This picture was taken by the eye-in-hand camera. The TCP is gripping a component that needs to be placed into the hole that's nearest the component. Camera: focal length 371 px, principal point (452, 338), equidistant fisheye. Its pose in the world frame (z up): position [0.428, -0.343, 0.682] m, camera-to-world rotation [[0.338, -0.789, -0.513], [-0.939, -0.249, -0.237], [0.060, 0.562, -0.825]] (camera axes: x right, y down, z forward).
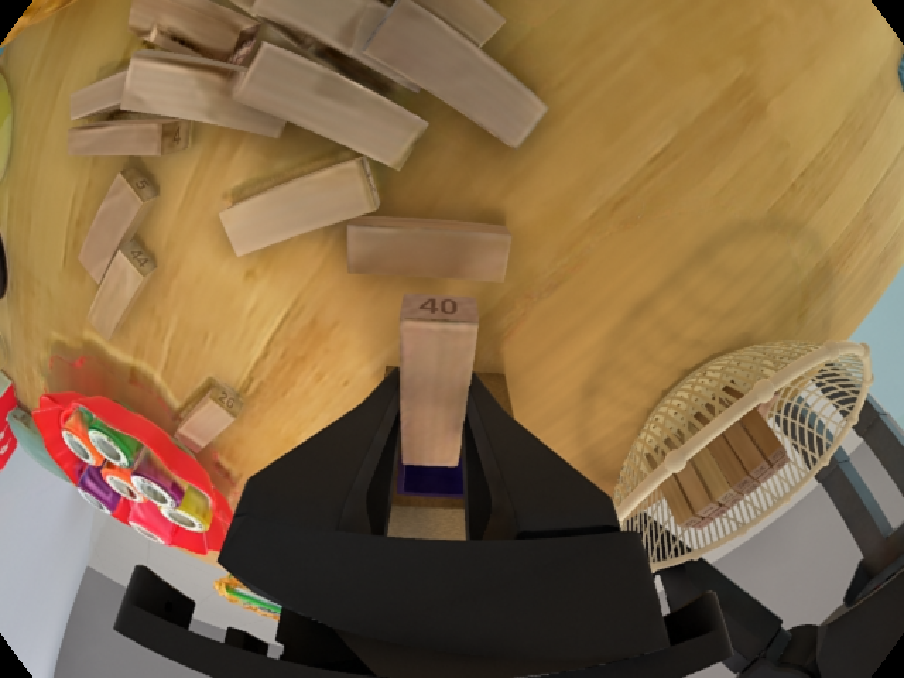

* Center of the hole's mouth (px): (436, 475)
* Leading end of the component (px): (430, 452)
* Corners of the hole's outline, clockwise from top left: (405, 455), (467, 458), (470, 494), (402, 491)
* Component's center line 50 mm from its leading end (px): (436, 352)
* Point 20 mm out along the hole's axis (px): (441, 443)
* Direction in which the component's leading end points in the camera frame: [-0.08, 0.81, 0.58]
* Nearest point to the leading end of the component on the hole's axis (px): (437, 465)
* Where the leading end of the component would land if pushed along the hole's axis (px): (429, 462)
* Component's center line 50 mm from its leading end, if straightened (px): (442, 350)
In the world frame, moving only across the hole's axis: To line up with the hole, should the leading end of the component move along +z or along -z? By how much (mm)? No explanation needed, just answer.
+z, 6.4 mm
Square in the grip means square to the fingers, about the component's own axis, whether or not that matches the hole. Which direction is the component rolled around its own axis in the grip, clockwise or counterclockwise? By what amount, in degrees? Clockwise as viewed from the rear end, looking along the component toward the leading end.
Counterclockwise, 1°
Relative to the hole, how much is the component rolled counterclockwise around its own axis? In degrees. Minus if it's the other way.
0
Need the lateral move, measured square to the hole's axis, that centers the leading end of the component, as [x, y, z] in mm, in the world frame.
[0.7, -2.7, 6.4]
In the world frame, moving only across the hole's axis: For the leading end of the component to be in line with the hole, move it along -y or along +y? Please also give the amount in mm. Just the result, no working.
-y, 2.7 mm
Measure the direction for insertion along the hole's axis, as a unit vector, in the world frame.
[-0.97, -0.23, 0.00]
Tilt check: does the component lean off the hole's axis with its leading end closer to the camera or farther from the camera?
Farther
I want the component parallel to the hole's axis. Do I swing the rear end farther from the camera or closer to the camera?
Farther
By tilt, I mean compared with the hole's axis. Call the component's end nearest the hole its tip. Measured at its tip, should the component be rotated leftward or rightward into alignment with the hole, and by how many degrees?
Leftward, 2°
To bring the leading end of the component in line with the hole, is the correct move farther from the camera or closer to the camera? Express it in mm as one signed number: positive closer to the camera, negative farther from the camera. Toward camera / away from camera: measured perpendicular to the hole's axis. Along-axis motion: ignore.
6.0
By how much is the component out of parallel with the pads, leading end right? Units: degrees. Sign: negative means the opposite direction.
0
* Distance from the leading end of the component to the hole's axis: 7.0 mm
